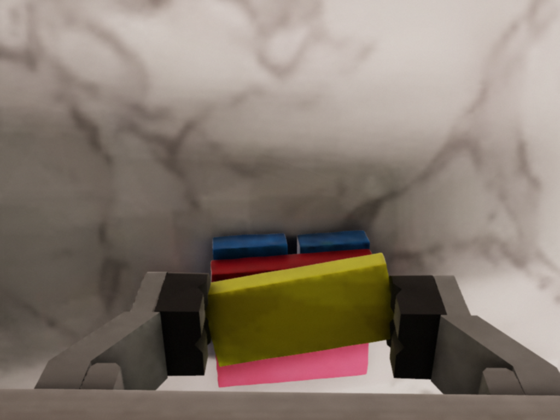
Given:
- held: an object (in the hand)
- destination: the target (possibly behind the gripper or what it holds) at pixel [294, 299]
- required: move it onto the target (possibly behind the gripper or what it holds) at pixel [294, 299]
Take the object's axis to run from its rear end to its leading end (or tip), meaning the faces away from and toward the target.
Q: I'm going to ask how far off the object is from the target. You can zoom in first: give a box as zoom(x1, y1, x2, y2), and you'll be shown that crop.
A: zoom(150, 120, 440, 410)
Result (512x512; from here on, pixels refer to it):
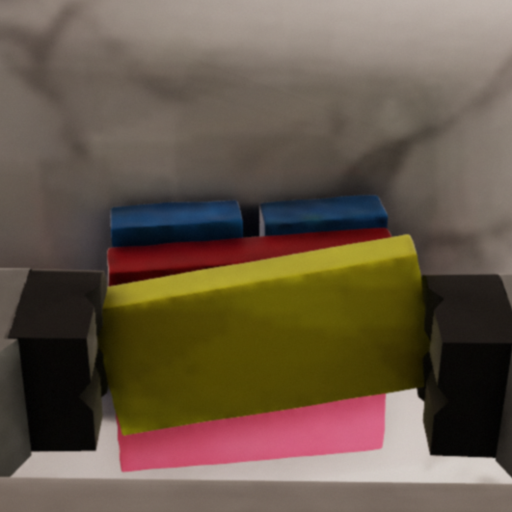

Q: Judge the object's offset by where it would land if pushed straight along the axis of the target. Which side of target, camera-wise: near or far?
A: Near.

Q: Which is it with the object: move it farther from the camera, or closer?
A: Move it farther from the camera, 7 mm.

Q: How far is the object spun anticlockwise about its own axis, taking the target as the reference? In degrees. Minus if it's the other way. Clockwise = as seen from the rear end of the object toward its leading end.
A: 10.0

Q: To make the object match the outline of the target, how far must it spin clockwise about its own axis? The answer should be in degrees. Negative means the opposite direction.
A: 10.0

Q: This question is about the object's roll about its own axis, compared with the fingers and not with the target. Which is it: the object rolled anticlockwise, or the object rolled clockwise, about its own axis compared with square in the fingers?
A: Anticlockwise

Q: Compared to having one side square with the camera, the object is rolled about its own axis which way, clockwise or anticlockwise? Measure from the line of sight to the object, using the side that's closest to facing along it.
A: Anticlockwise

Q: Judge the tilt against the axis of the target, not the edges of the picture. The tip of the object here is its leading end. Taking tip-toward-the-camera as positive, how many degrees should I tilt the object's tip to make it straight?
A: 9.8 degrees

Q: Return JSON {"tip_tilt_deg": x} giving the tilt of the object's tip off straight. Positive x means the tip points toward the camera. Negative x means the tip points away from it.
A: {"tip_tilt_deg": -9.8}

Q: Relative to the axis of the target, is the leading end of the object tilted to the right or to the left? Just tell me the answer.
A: Right

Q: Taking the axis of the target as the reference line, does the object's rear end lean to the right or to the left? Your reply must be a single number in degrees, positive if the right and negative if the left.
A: -5.8

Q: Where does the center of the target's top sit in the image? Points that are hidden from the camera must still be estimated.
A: [255, 316]

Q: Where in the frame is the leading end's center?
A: [264, 323]

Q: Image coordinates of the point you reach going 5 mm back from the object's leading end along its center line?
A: [264, 341]

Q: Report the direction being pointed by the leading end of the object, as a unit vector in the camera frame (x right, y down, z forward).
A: [0.02, -0.33, 0.94]

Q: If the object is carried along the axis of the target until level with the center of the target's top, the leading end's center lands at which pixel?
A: [252, 275]
